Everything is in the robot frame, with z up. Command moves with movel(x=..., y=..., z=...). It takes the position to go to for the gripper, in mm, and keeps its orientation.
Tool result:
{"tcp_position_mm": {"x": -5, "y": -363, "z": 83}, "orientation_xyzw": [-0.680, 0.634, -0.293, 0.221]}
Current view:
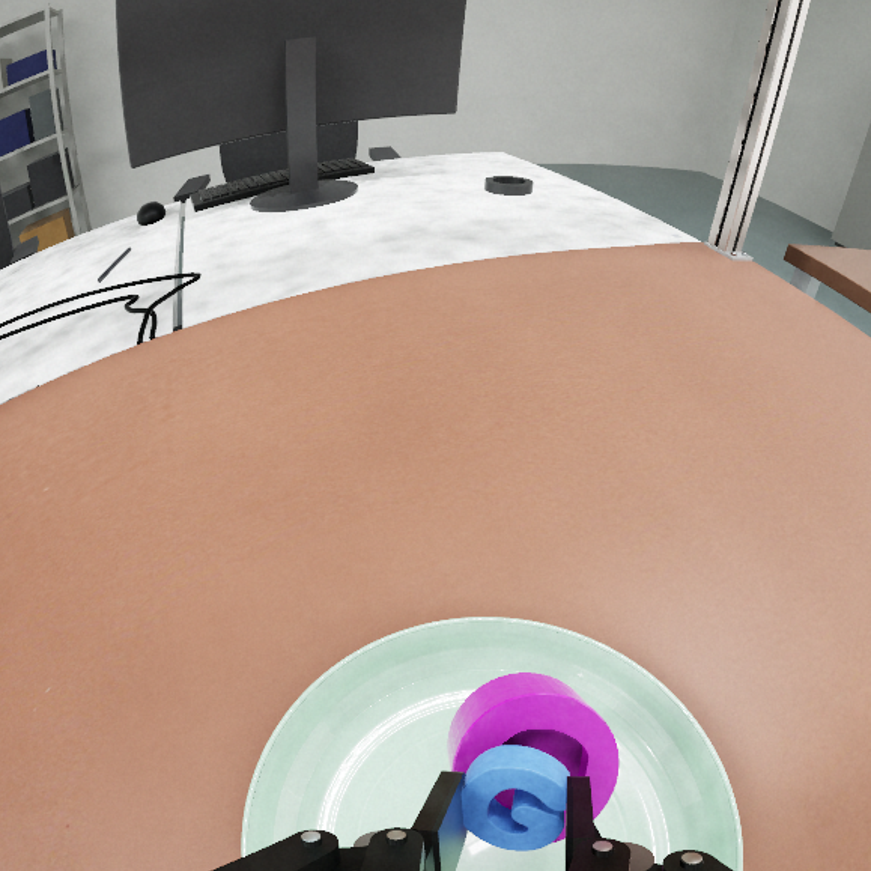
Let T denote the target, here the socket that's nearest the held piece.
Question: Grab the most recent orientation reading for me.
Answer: [-0.680, 0.634, -0.293, 0.221]
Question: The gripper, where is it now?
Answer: {"x": -5, "y": -363, "z": 83}
